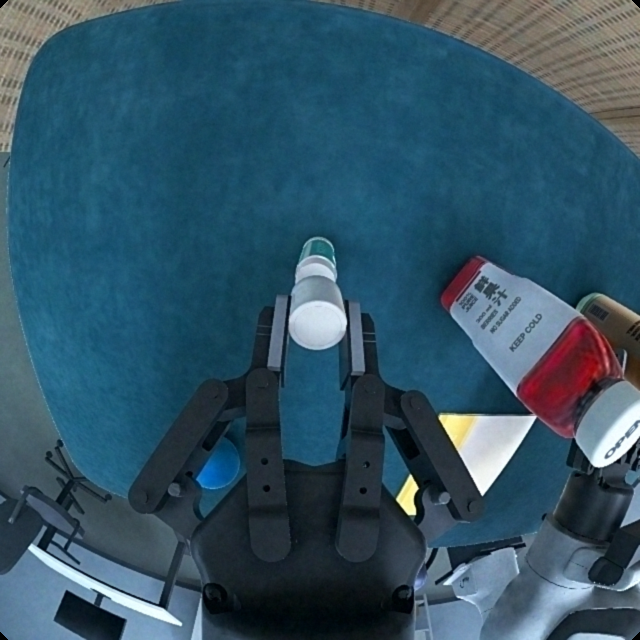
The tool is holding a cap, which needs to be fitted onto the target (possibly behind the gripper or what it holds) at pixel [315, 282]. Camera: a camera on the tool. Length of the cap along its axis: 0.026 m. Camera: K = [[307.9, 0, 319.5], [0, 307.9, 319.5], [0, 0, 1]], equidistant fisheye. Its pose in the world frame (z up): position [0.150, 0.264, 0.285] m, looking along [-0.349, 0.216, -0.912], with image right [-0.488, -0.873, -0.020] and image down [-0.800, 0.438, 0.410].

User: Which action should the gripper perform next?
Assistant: Swing the cap's tail end 4 degrees left and 8 degrees to the near side, pivoting on its leading end. Shift the cap 1.1 mm left and 2.4 mm to the near side. Then push it straight on.

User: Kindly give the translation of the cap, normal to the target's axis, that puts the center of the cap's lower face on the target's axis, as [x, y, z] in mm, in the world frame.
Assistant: [2.6, -0.4, 0.0]

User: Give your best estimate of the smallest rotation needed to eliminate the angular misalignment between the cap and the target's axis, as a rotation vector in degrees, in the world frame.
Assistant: [1, 9, 0]

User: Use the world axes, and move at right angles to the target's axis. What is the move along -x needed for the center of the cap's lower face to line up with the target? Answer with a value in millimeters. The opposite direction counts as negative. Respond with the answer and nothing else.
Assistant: -2.6

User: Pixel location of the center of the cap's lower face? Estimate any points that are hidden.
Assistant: (315, 298)

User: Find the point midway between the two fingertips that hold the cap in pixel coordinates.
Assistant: (316, 320)

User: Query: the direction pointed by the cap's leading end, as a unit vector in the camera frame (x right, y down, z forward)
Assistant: [-0.04, -0.53, 0.84]

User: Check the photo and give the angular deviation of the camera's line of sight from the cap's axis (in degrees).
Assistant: 28 degrees

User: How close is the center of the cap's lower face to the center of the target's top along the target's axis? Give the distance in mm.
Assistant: 17.7 mm

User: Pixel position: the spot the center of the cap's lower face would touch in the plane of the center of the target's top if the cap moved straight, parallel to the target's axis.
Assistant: (316, 287)
